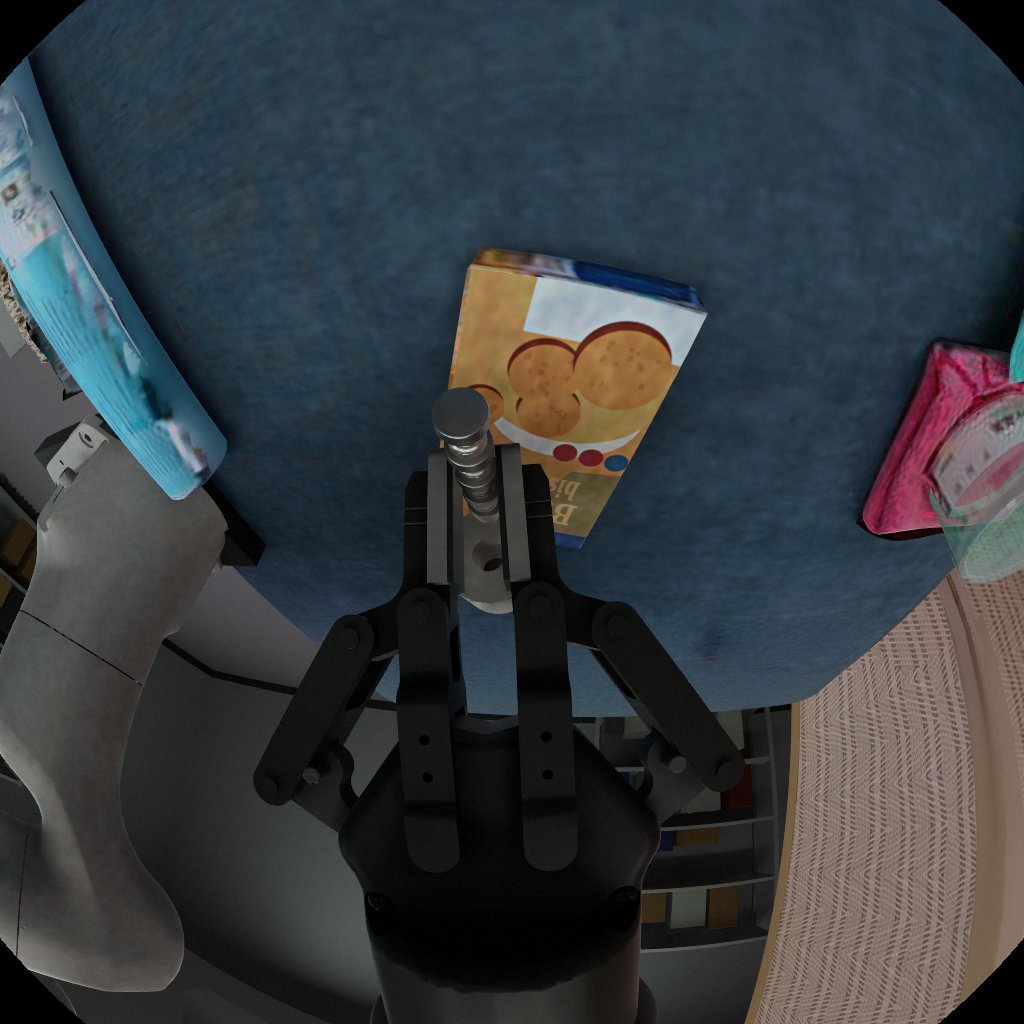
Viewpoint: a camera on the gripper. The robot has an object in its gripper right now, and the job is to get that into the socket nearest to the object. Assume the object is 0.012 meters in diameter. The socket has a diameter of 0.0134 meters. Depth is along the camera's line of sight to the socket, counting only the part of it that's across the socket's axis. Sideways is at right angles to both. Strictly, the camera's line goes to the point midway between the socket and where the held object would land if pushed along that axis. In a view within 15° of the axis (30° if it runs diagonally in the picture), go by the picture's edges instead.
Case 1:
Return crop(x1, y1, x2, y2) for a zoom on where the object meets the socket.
crop(430, 430, 610, 610)
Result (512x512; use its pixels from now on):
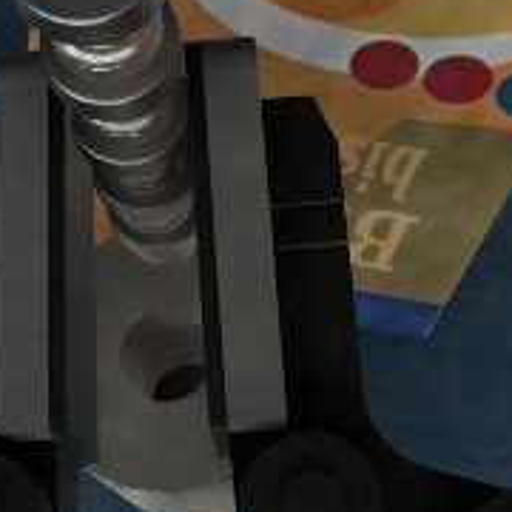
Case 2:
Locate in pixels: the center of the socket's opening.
(165,355)
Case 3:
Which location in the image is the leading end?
(165,234)
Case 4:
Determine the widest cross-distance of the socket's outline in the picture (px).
93 px
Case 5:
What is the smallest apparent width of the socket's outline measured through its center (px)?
90 px
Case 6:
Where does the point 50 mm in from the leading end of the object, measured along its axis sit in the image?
(127,101)
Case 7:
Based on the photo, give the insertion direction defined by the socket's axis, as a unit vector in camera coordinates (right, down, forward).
[0.07, 0.30, 0.95]
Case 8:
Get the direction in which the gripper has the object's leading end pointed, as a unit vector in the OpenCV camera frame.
[0.02, 0.25, 0.97]
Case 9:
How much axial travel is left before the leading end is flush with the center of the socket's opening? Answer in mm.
Can't tell exactly when looking along the axis: about 10 to 30 mm. A side view would help.
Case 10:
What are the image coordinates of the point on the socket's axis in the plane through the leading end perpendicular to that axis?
(144,318)
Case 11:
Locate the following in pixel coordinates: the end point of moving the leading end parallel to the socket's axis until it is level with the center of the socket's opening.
(183,280)
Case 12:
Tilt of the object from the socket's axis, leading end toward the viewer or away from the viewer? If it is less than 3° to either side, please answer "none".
Away
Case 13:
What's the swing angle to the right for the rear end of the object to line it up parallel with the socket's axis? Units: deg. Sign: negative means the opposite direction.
-1
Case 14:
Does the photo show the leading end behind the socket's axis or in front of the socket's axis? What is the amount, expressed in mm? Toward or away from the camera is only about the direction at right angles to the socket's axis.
Behind, 9 mm
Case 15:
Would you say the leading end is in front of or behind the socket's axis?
Behind
